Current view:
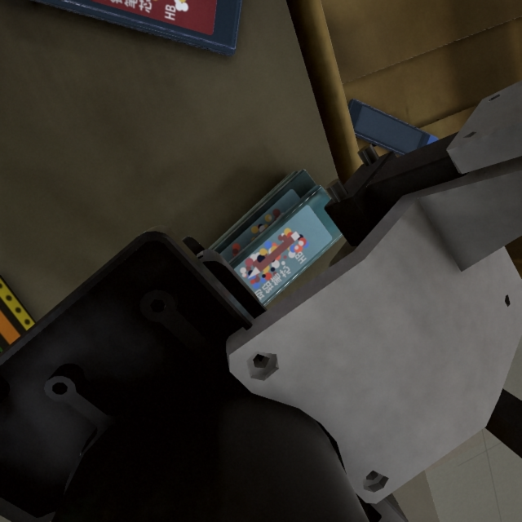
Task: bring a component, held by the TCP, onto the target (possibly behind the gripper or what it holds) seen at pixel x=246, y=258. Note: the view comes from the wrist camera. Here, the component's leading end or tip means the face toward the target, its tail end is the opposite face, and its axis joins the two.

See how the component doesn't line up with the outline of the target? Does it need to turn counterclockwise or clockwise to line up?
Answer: counterclockwise

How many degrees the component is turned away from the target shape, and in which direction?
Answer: 1.9° clockwise

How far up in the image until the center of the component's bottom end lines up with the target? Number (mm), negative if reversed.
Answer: +7.6

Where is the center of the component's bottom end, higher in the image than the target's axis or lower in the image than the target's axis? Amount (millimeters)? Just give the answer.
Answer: Lower, 7.6 mm

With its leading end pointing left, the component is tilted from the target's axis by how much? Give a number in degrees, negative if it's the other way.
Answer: +3.3

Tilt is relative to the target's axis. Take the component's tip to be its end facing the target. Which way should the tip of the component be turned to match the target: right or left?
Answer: Right

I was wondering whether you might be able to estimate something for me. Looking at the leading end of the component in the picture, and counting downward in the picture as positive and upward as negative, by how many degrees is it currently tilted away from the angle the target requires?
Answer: +3.3°

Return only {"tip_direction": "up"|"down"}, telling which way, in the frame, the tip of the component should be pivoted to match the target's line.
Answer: {"tip_direction": "up"}

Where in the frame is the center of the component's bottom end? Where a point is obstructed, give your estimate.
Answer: (254, 274)

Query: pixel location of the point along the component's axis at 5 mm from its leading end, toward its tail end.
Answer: (257, 276)

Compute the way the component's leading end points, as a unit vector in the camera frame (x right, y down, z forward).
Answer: [-0.25, -0.16, 0.96]

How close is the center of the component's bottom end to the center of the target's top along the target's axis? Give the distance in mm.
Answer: Unclear when looking along the axis: roughly 0 to 14 mm. A side view would settle it.

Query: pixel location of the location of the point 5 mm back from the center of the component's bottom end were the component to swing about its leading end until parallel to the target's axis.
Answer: (256, 276)

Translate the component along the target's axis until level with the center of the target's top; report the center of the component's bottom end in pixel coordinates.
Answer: (253, 271)

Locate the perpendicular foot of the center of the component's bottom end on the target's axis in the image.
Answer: (248, 261)

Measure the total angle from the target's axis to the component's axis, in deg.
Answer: 4.6°
